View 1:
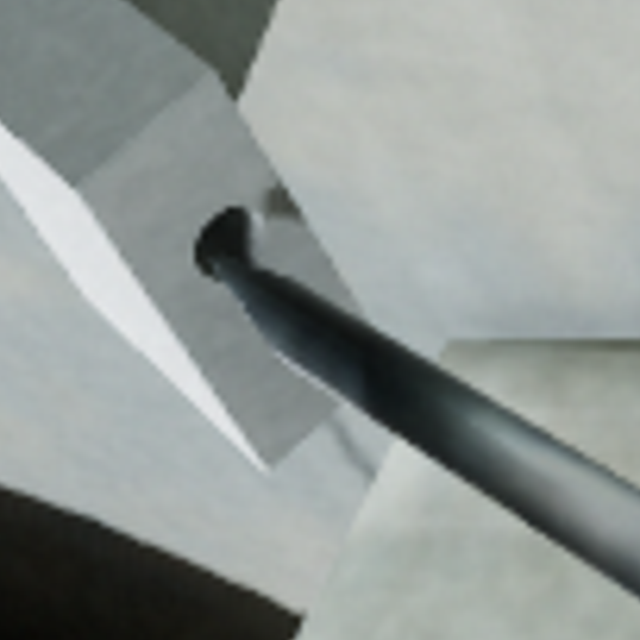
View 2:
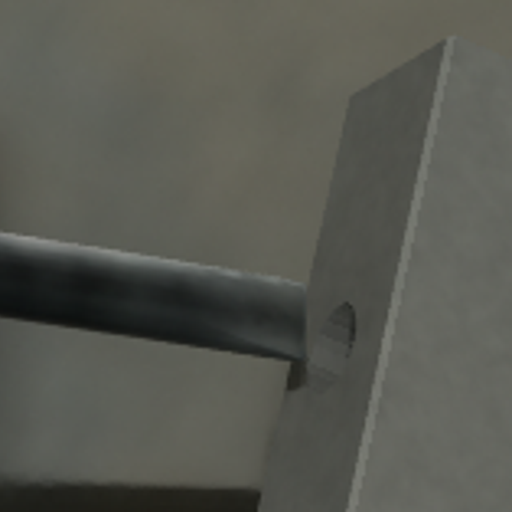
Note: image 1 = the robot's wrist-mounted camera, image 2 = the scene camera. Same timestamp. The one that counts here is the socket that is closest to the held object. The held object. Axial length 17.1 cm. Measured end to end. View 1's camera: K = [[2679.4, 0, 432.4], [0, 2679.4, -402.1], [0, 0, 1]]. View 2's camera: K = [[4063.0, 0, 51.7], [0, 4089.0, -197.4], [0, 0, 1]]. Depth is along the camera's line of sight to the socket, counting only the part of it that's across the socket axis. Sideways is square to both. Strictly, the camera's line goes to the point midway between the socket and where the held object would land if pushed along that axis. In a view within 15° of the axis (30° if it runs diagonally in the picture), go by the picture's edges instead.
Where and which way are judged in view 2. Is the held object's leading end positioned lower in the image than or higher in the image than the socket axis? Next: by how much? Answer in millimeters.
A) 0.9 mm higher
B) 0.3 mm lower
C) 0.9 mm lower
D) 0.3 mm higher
A
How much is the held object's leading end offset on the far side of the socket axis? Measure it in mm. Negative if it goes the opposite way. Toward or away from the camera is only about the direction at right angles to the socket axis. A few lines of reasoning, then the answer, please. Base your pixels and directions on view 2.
View 2: leading end at x=304, y=323, socket at x=332, y=348
View 1: leading end at x=231, y=281, socket at x=230, y=244
Let g be the gap along the axis, d the offset away from view 2's camera, and s the offset downward in view 2
s ≈ -0.9 mm
In view 2 it looks 2.5 mm out along the axis: 0.92 g + 0.39 d = 2.5
In view 1 it looks 2.1 mm across the axis (down is positive): -0.81 d - 0.58 s = 2.1
Solving: g = 3.5 mm, d = -1.9 mm
=> -1.9
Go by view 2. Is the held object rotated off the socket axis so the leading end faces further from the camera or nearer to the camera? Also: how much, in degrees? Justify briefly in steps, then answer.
If it were straight, the held object would be seen about 68° from end-on
It's seen about 66° from end-on
Its rear end leans 68 - 66 = 2° nearer to the camera, so its leading end points further from the camera
=> further, 2°
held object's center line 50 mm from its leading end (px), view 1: x=567, y=498
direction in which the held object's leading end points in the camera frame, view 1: [-0.51, -0.07, 0.86]
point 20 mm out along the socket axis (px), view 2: x=88, y=246
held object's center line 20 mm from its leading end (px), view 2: x=44, y=278
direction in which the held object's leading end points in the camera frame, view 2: [0.92, 0.20, 0.34]
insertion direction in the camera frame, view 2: [0.88, 0.39, 0.28]
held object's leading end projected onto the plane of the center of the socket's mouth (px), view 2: x=347, y=341
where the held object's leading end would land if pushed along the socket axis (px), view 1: x=210, y=262
